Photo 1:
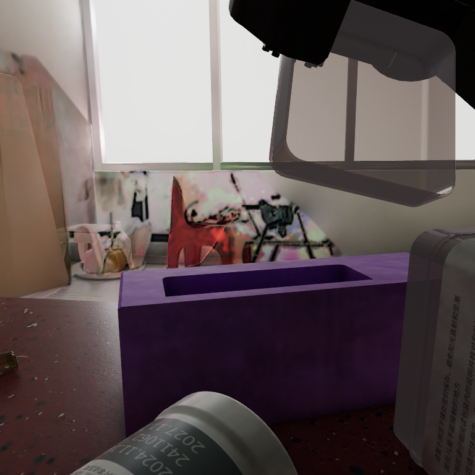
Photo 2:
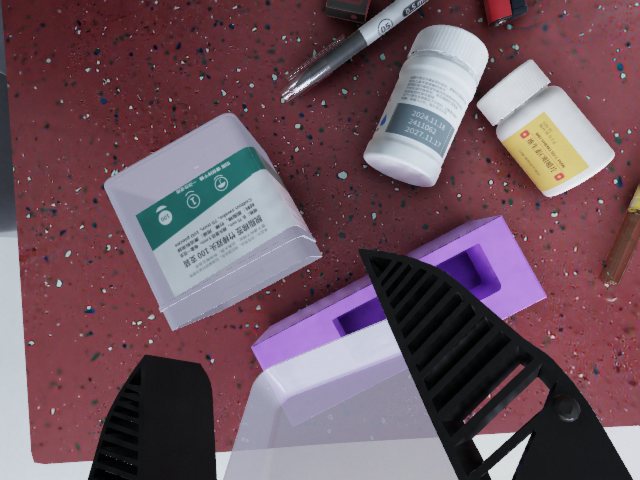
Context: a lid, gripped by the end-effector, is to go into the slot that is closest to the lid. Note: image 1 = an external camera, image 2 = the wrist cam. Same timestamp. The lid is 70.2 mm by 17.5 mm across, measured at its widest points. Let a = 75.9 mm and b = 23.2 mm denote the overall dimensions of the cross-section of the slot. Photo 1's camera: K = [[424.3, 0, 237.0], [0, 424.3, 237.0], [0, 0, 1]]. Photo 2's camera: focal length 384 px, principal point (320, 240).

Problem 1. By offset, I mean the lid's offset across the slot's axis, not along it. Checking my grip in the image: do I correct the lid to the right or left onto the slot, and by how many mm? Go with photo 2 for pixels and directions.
Right, 32.8 mm
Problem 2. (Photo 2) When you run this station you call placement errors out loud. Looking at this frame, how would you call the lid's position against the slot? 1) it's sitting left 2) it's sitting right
1
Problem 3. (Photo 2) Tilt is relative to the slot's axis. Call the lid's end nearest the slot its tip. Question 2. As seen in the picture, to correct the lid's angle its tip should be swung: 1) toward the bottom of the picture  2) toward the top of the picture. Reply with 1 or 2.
1
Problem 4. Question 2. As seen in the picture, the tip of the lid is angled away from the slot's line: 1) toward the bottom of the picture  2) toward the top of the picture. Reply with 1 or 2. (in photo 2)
2
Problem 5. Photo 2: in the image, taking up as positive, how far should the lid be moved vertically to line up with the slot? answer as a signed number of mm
+14.8 mm
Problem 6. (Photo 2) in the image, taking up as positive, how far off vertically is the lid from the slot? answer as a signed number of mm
-14.8 mm
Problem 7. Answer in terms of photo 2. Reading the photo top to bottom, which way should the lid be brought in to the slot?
Toward the top
